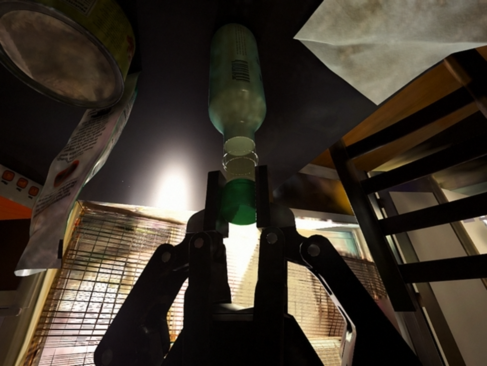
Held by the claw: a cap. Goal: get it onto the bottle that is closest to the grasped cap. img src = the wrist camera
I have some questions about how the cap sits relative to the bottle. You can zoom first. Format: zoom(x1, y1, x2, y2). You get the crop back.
zoom(190, 140, 290, 240)
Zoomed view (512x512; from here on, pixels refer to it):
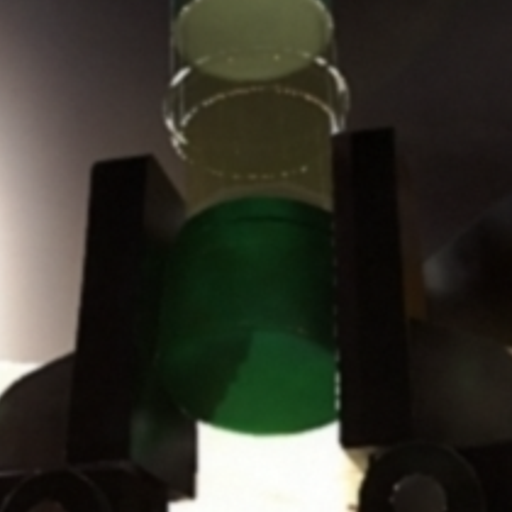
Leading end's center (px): (269, 261)
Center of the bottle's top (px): (263, 220)
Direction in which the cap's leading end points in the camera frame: [0.05, -0.75, 0.65]
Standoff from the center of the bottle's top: 0.80 cm
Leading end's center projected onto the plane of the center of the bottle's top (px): (266, 206)

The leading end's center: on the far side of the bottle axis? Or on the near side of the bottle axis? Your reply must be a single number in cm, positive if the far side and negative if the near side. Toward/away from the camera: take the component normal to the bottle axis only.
-0.38

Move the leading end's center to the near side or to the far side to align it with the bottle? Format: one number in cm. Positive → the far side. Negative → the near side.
0.38

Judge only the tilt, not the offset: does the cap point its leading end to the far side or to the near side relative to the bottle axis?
Far side

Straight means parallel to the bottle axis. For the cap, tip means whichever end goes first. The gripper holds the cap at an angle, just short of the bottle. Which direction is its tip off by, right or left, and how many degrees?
Right, 6 degrees

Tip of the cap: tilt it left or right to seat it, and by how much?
Left by 6°
